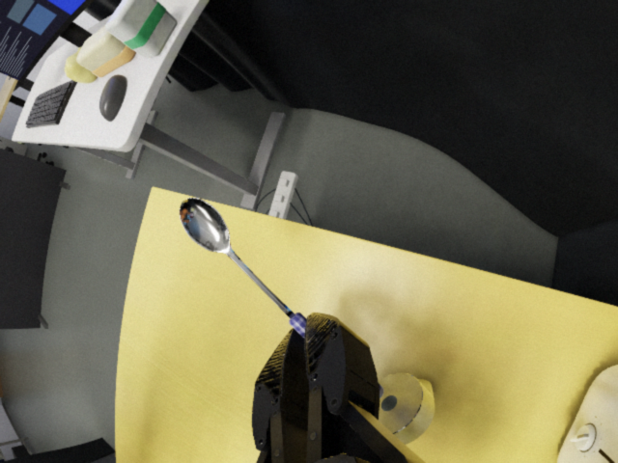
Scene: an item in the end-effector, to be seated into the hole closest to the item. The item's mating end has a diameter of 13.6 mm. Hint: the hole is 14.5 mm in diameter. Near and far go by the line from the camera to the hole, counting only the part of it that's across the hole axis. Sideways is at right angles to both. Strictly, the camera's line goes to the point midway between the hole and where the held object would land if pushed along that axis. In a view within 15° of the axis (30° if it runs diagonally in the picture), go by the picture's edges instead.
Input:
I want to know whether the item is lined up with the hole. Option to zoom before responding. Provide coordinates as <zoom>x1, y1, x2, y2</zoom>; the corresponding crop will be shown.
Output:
<zoom>330, 330, 430, 430</zoom>
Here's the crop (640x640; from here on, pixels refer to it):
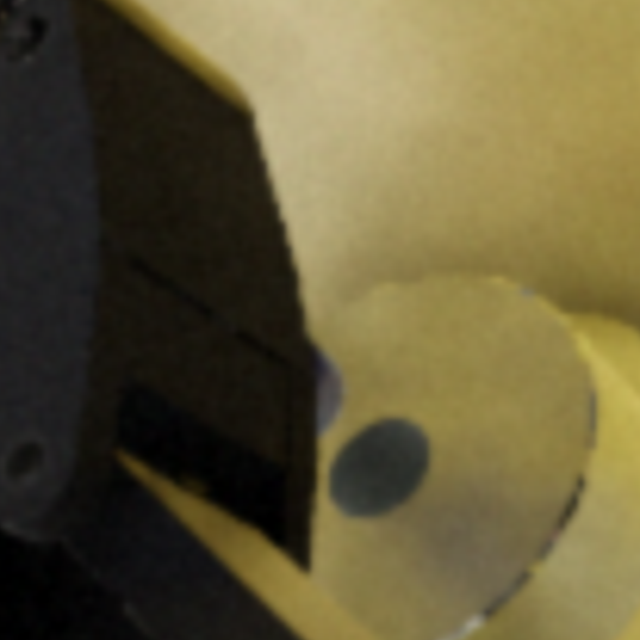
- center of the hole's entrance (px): [378, 467]
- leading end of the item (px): [319, 421]
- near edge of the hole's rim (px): [411, 495]
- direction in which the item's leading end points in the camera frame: [0.68, 0.73, 0.09]
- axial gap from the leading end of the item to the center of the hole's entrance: 8 mm
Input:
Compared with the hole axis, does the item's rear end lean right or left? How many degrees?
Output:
0°
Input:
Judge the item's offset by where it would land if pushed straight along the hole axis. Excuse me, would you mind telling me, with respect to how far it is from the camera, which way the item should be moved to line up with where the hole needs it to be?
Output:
Nearer the camera
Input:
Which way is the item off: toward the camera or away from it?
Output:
Away from the camera, 6 mm.
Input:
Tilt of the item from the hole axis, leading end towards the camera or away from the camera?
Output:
towards
